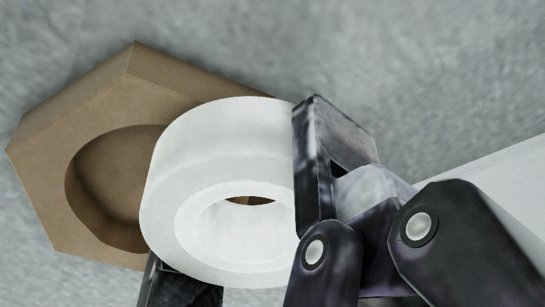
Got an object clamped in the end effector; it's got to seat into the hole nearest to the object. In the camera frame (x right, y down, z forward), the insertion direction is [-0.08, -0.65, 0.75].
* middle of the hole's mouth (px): (157, 197)
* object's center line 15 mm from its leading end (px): (247, 218)
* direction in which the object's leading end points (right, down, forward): [0.00, -0.69, 0.72]
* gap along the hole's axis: 8.2 mm
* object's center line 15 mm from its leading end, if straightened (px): (251, 216)
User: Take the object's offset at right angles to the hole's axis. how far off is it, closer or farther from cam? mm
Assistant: closer, 18.2 mm
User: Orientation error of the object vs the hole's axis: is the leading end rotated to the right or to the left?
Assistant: right
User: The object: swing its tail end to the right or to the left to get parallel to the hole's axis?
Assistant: right
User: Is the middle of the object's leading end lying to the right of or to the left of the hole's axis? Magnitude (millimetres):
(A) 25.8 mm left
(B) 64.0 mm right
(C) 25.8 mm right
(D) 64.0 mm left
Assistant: C
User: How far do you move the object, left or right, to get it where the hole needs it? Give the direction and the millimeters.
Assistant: 25.8 mm left
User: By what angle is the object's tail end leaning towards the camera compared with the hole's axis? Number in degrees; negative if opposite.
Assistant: -3
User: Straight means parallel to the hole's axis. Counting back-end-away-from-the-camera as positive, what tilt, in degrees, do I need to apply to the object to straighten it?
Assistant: -3 degrees
